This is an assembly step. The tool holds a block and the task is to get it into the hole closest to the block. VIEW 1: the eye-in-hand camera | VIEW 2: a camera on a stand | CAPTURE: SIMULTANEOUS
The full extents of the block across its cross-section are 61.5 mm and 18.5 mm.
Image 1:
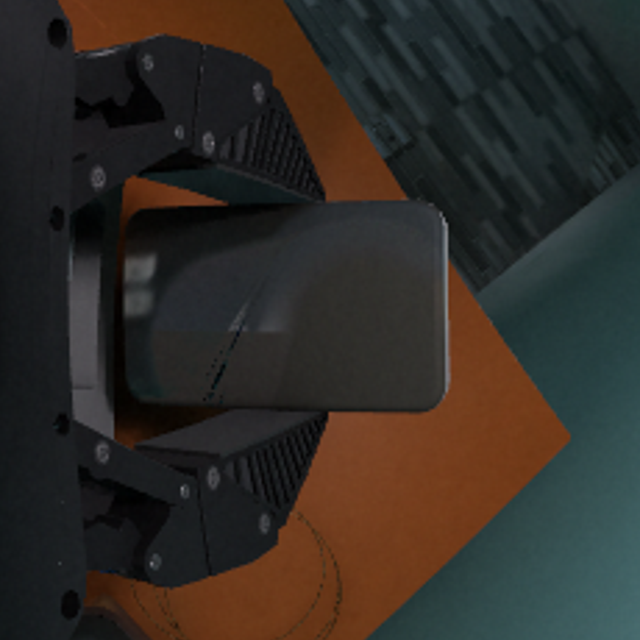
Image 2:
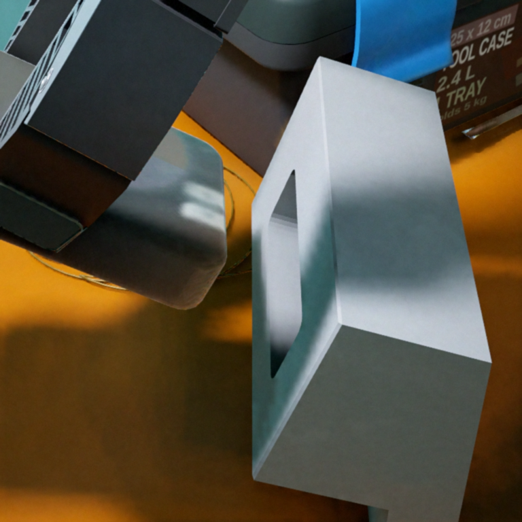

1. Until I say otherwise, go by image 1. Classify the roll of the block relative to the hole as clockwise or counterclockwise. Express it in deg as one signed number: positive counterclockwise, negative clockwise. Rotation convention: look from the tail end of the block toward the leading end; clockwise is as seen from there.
7

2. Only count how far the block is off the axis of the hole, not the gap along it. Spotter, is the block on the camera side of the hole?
Yes

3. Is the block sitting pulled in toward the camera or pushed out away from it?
Pulled in toward the camera, 3.3 mm.

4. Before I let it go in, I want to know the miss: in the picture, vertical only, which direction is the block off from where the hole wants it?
Down

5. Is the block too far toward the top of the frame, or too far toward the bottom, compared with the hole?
Too far toward the bottom

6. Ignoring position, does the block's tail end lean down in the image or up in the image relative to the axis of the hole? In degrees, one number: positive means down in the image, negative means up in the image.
0

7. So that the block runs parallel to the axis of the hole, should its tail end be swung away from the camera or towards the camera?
away

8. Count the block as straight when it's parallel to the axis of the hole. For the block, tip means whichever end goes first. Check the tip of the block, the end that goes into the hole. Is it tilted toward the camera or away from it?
Away from it
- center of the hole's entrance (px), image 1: [85, 290]
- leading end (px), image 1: [134, 305]
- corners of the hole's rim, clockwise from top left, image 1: [80, 187], [106, 205], [96, 389], [67, 388]
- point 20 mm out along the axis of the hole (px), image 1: [135, 291]
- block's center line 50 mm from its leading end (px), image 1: [270, 306]
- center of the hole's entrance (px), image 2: [283, 268]
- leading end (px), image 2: [213, 229]
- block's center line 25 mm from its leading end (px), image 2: [128, 193]
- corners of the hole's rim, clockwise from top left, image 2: [294, 164], [302, 325], [270, 384], [267, 221]
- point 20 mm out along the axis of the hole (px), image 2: [213, 249]
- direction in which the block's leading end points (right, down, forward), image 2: [0.88, 0.37, 0.30]
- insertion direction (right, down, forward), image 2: [0.94, 0.25, 0.23]
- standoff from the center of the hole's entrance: 21.1 mm
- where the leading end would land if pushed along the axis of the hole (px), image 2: [286, 248]
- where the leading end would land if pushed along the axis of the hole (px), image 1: [80, 305]
